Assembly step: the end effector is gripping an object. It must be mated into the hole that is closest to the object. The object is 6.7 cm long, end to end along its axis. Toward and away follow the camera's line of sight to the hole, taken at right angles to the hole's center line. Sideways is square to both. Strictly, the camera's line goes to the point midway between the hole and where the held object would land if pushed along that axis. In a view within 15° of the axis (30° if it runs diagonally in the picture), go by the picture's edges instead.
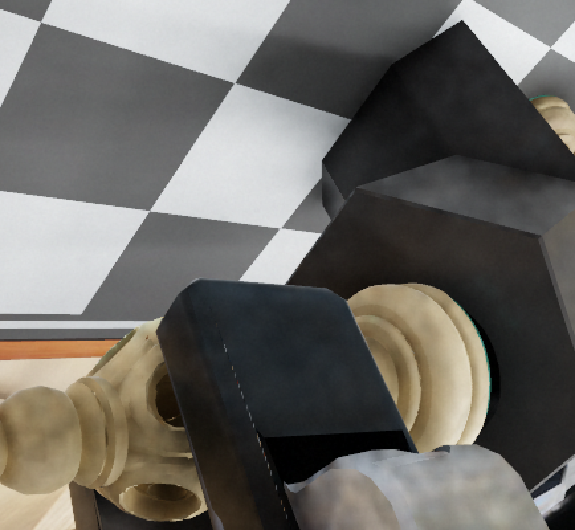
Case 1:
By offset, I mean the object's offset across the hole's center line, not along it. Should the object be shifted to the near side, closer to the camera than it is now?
No
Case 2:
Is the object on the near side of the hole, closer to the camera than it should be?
Yes
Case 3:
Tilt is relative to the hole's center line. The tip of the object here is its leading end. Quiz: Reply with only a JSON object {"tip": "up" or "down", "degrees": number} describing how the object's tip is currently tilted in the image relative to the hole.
{"tip": "down", "degrees": 21}
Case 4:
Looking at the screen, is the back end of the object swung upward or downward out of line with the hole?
upward
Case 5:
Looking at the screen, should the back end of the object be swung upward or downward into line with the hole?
downward
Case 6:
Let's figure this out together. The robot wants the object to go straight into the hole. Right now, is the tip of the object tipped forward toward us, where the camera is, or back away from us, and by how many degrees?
Forward toward us, 3 degrees.
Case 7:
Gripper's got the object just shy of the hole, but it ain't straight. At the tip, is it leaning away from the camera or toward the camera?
Toward
